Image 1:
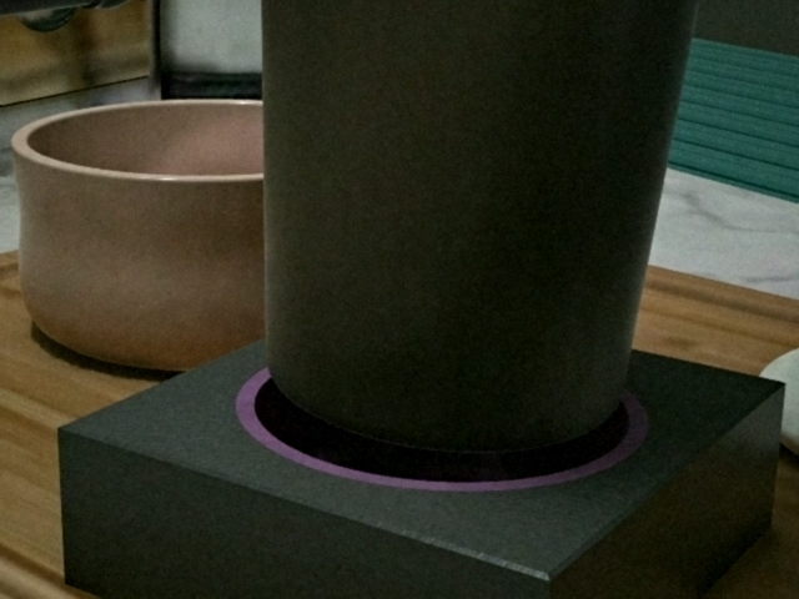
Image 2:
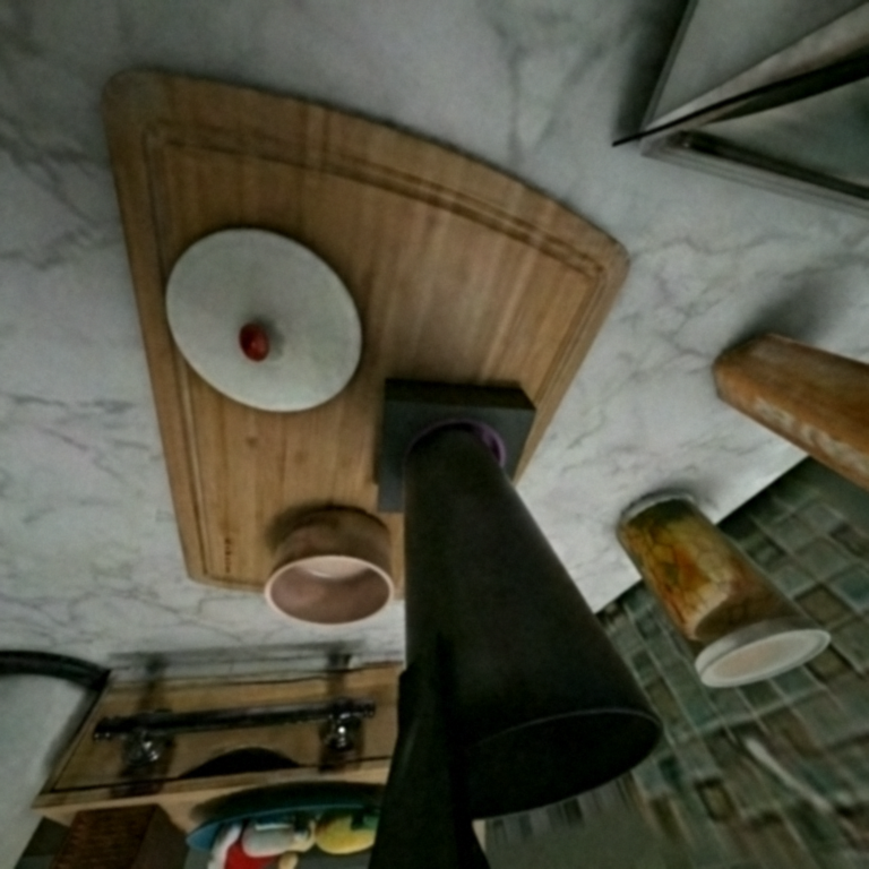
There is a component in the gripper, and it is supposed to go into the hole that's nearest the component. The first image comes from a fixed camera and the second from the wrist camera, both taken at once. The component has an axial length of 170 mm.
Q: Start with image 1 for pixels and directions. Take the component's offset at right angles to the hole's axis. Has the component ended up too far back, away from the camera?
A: Yes
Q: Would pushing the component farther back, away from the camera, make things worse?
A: Yes
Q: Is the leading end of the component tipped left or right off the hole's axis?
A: left
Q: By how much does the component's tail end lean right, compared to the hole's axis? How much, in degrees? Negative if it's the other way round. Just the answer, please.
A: 2.6
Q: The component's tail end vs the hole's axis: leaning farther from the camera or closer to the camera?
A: closer
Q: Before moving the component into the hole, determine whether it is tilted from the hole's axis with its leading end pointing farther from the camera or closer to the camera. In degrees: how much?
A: 3.4 degrees farther
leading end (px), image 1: x=442, y=377
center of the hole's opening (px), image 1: x=440, y=405
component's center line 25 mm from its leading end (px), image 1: x=452, y=261
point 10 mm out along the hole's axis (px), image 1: x=442, y=358
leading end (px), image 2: x=448, y=470
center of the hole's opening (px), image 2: x=454, y=464
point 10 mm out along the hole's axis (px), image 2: x=456, y=473
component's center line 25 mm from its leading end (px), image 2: x=455, y=491
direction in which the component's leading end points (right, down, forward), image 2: [-0.14, -0.51, 0.85]
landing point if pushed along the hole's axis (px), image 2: x=447, y=466
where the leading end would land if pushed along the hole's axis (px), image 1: x=442, y=396
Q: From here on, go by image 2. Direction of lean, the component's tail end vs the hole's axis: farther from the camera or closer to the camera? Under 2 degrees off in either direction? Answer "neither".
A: closer
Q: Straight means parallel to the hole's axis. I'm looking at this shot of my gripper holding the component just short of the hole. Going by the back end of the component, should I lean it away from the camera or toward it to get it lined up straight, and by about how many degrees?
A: Away from the camera, 3.2°
